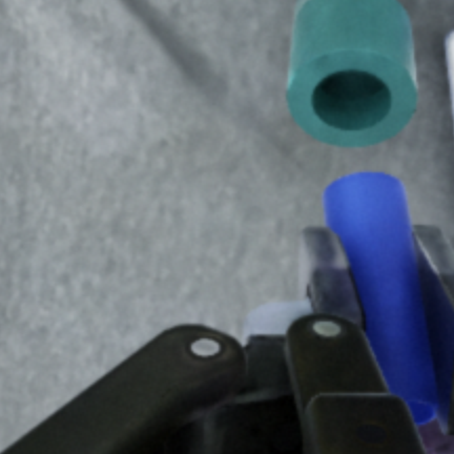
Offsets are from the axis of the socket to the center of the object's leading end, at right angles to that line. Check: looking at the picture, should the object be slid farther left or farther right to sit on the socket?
Farther left

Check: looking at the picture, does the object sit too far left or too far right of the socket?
Too far right

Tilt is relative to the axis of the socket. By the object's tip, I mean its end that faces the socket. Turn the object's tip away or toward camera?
away

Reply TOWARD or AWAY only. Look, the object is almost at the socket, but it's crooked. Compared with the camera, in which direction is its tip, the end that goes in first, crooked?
TOWARD

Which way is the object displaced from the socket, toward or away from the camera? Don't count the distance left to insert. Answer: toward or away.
away

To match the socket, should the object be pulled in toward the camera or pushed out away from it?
Pulled in

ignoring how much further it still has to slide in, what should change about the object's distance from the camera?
make it closer

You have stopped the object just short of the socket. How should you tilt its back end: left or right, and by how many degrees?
Left, 7°

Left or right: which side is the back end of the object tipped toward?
Right

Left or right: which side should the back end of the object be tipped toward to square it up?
Left
